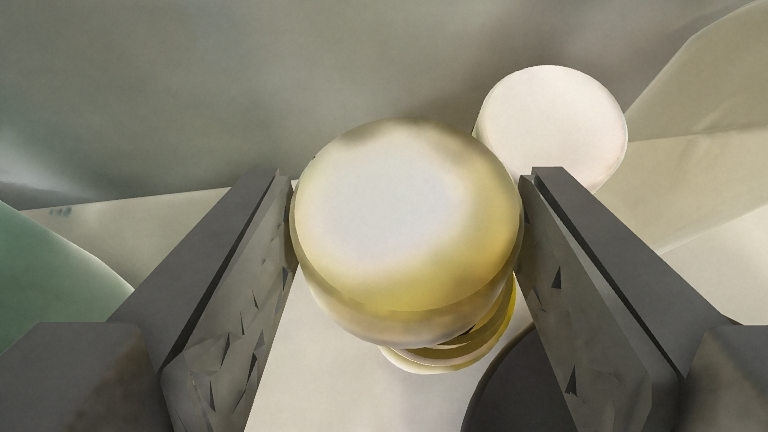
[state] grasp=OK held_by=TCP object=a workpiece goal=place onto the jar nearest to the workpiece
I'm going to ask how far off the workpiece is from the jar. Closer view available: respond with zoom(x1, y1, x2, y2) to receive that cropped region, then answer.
zoom(220, 82, 570, 432)
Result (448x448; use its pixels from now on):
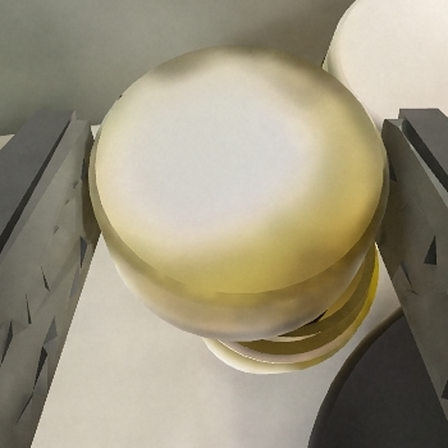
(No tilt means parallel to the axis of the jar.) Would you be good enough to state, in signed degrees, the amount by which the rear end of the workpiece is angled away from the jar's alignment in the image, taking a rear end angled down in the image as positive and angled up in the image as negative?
-9.8°
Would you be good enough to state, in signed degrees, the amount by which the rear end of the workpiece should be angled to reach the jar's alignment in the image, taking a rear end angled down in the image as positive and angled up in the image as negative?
+9.8°
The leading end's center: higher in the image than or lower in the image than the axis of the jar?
Higher
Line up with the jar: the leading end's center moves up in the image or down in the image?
Down
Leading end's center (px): [235, 213]
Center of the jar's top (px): [285, 245]
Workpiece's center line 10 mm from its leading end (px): [237, 174]
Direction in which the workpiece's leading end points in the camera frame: [0.02, 0.49, 0.87]
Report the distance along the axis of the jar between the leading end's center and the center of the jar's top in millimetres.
Unclear from nearly end-on: probably 7 to 18 mm. A look from the side would help.
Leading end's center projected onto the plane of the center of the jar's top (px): [234, 241]
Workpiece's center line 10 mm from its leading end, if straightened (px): [236, 189]
